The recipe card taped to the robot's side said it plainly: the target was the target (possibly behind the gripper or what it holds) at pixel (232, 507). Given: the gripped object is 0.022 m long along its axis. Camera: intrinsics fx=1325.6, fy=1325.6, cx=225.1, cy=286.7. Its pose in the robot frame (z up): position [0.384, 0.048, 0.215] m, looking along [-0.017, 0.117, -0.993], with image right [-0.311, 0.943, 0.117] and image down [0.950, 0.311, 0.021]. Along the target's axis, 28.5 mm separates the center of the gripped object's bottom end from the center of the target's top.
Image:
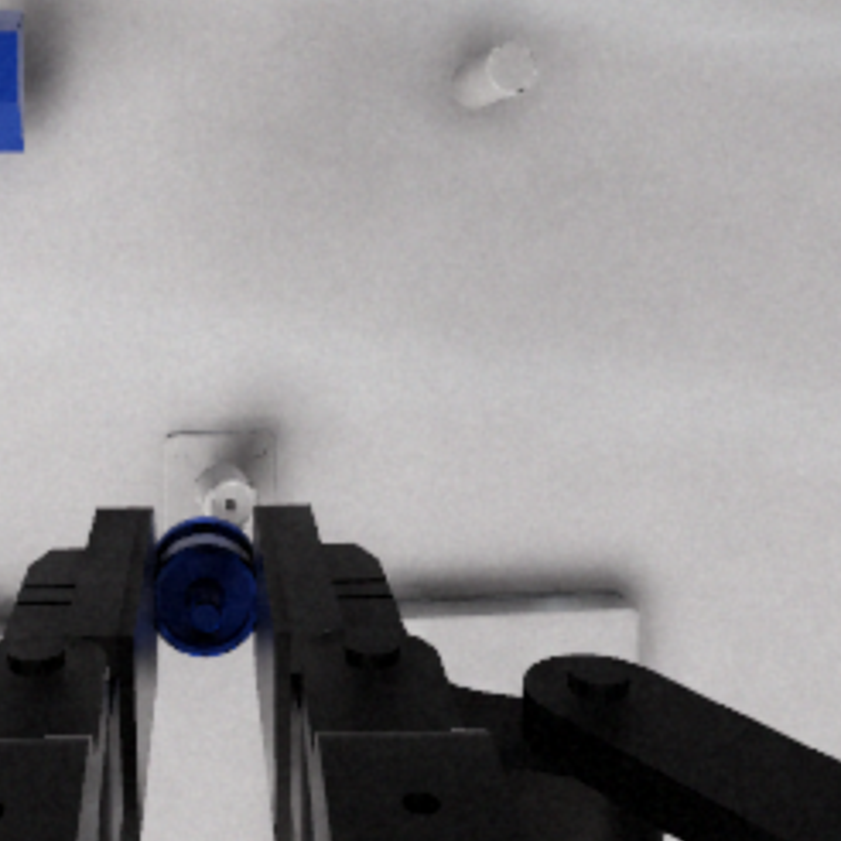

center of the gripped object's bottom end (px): [204, 572]
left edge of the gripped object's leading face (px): [147, 572]
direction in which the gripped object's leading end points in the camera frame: [-0.02, -0.01, 1.00]
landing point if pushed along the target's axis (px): [185, 526]

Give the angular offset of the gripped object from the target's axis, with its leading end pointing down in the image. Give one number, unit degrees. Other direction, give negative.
1

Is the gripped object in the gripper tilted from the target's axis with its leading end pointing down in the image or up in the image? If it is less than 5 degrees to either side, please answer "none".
none

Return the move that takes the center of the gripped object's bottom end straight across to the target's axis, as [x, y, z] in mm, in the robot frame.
[-4.8, 5.8, 0.0]

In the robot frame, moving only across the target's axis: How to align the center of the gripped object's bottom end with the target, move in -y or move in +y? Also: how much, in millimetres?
+y, 5.8 mm

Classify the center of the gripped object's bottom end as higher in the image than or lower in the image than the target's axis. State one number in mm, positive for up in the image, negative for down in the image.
-2.7

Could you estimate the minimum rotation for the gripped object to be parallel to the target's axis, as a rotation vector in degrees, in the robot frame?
[-6, -1, 0]

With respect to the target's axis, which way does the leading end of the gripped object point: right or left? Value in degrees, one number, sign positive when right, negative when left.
6

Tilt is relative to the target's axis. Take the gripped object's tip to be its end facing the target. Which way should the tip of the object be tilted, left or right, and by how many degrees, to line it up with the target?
Left, 6 degrees
